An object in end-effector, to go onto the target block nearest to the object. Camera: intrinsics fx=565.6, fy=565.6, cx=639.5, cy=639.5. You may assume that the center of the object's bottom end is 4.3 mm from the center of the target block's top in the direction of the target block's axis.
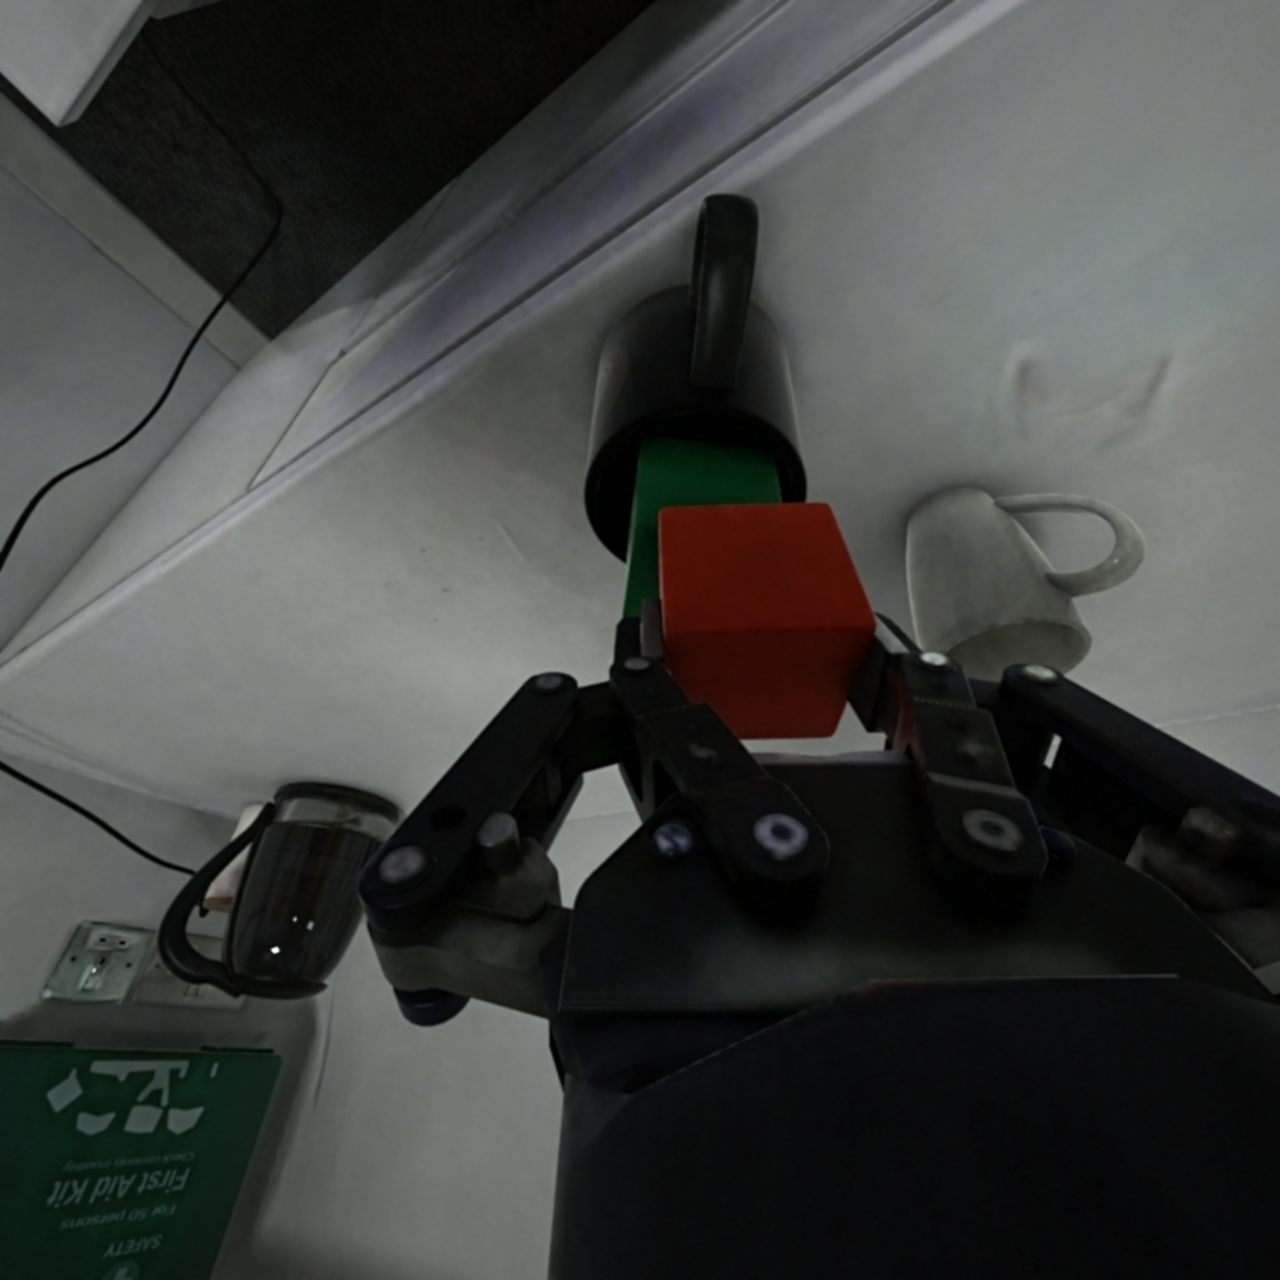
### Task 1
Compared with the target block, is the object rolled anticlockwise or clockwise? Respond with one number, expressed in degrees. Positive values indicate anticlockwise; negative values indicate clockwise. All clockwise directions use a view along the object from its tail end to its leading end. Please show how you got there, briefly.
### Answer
Across its leading end, its midline runs from (659, 569) to (813, 564)
Matched to the target block, that would run from (660, 560) to (810, 573)
So it's rolled about 9° anticlockwise
So: 9
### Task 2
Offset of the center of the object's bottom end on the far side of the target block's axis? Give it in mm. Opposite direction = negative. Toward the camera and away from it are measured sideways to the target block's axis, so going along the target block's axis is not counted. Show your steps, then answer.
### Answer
Leading end at (736, 567), target block at (697, 588)
Gap along the axis ≈ 4.3 mm
Pushed straight on, it lands at (735, 557)
Its miss has a component of 28.4 px nearer to the camera
Scale that way ≈ 2.0 px/mm
Offset = 28.4 / 2.0 = 14.2 mm
So: -14.2
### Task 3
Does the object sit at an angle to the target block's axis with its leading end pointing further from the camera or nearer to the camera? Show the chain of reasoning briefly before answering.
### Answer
If it were straight, the object would be seen about 47° from end-on
It's seen about 42° from end-on
Its tail end leans 47 - 42 = 5° nearer to the camera, so its leading end points further from the camera
So: further
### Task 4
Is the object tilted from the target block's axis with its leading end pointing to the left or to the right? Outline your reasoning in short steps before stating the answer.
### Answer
Leading end at (736, 567)
50 mm back along its center line: (759, 692)
If it were straight, that would be at (746, 703)
The difference has a component of 12.3 px to the right
At about 3.81 px/mm, that's 12.3 / 3.81 = 3.2 mm
Its tail end leans asin(3.2 / 50) = 4° that way, so its leading end points to the left
So: left
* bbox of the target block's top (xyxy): [621, 528, 790, 636]
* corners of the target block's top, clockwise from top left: (634, 528), (790, 546), (748, 636), (621, 623)
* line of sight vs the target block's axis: 49°
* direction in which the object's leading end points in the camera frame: [0.00, -0.74, 0.67]
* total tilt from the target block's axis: 7°
